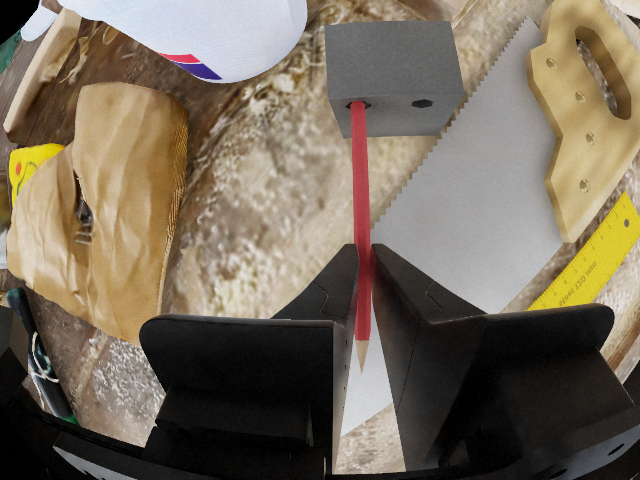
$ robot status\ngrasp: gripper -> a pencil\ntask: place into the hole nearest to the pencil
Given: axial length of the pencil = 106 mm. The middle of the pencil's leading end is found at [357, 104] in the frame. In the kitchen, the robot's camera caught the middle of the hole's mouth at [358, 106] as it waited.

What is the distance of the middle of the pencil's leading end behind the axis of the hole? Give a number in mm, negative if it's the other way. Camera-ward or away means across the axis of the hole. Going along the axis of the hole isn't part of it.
-3.3
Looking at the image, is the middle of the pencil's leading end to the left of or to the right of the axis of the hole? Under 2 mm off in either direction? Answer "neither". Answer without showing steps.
neither
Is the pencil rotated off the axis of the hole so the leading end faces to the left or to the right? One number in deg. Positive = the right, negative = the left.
+1
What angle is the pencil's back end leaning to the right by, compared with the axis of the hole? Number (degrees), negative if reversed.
-1
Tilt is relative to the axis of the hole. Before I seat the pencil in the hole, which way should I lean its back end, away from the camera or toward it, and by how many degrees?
Away from the camera, by 11 degrees.
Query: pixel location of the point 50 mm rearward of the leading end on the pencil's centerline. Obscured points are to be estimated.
[361, 223]
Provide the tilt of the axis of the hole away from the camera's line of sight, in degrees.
69 degrees
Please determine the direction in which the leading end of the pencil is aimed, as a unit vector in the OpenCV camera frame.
[0.00, -0.99, 0.15]
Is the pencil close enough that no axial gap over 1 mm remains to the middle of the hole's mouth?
yes
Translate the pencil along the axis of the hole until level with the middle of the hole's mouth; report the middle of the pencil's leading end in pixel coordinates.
[357, 103]
